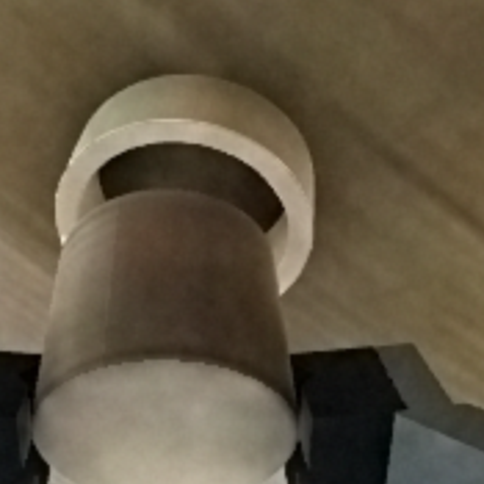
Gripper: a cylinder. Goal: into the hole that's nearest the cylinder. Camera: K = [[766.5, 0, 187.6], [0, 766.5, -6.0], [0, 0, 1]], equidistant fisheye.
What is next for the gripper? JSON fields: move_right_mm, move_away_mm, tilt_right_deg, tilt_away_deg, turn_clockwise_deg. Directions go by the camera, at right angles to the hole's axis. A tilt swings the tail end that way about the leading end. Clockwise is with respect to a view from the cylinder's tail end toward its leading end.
{"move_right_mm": 0.9, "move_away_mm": 4.1, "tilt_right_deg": -8, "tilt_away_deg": 1, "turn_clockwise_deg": 0}

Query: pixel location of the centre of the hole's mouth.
(182, 232)

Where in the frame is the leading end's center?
(167, 270)

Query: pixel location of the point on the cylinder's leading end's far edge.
(151, 340)

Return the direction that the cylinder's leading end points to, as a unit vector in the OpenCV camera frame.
[-0.01, -0.37, 0.93]

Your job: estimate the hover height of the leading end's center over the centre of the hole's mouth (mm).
13.8 mm

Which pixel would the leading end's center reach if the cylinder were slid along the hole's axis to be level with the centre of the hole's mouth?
(180, 210)
